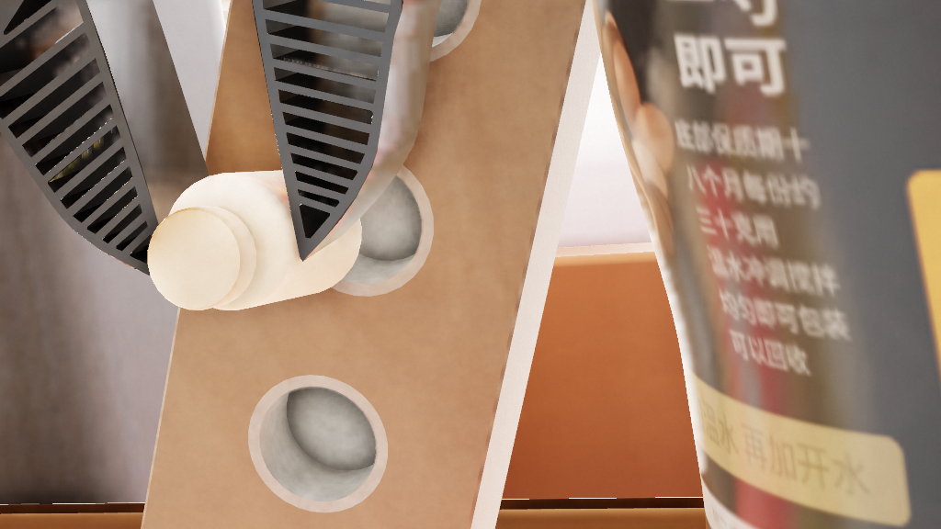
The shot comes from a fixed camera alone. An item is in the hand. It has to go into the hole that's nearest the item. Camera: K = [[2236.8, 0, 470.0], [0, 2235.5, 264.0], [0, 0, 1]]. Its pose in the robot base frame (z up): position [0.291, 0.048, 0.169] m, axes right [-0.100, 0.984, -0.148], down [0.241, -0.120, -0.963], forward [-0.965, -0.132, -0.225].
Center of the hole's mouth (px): (360, 223)
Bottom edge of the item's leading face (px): (302, 293)
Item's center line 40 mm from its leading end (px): (218, 245)
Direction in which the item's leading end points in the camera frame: [0.25, -0.06, 0.97]
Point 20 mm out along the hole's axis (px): (327, 252)
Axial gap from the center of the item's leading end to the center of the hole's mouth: 0.015 m
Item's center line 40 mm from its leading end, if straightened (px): (227, 296)
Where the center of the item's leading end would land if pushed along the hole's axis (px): (330, 211)
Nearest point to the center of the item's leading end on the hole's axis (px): (336, 244)
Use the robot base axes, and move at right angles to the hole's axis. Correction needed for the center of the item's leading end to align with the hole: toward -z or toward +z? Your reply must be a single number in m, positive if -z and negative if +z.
0.003
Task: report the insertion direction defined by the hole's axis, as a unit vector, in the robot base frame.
[-0.99, 0.12, 0.00]
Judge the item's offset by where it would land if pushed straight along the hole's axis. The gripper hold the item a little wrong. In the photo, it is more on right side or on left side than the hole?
Left side
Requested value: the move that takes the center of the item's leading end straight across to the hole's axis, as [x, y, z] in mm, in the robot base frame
[0.6, 5.0, -2.6]
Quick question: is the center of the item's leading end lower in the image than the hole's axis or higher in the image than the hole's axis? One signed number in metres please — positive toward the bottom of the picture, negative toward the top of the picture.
-0.002
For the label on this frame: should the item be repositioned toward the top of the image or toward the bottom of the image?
Bottom
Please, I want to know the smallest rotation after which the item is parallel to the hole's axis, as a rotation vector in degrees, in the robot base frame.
[1, 11, 0]
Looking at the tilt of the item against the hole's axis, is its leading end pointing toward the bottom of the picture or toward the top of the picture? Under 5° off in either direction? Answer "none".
Down
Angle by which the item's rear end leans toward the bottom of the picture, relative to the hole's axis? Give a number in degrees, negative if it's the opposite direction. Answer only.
-11
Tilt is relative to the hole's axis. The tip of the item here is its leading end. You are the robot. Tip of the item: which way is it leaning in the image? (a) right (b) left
a
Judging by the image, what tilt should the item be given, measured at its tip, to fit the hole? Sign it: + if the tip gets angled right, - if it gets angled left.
-2°
